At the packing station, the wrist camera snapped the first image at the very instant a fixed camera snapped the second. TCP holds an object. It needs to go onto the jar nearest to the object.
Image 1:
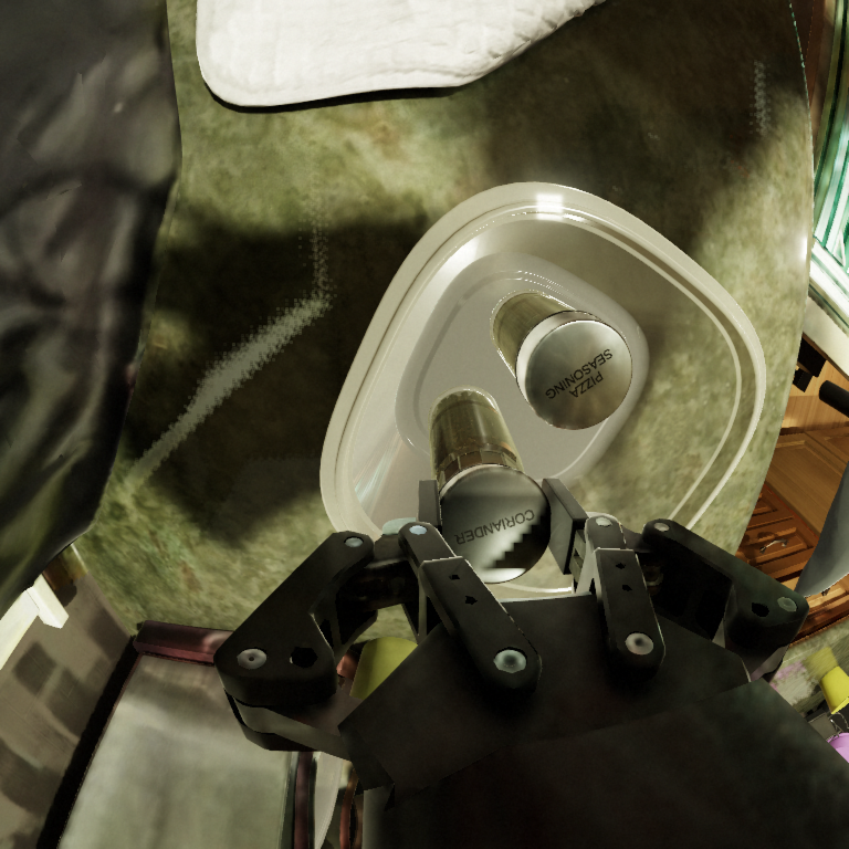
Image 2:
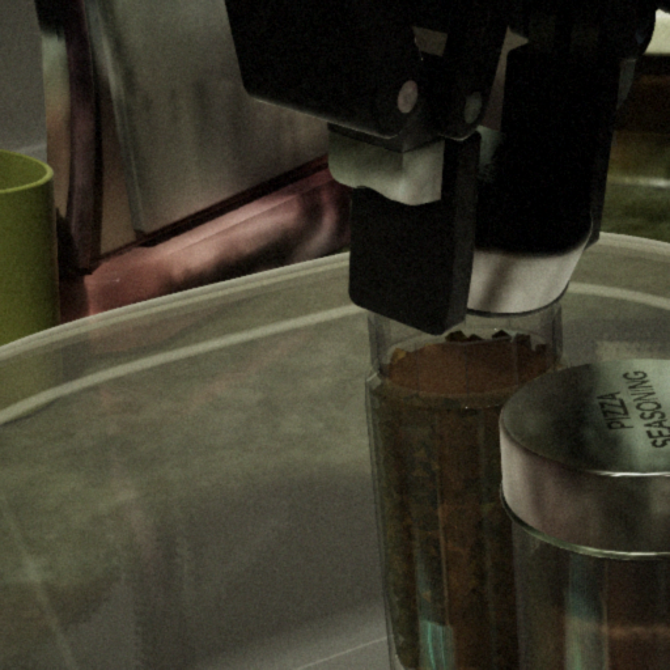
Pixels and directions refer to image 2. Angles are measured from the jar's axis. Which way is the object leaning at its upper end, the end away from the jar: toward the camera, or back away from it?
Toward the camera

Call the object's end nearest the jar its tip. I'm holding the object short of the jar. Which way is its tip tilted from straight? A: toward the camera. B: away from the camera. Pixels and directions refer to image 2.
B

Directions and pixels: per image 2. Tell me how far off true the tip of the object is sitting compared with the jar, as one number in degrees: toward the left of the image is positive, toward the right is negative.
23°

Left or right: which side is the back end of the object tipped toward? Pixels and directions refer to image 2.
Right
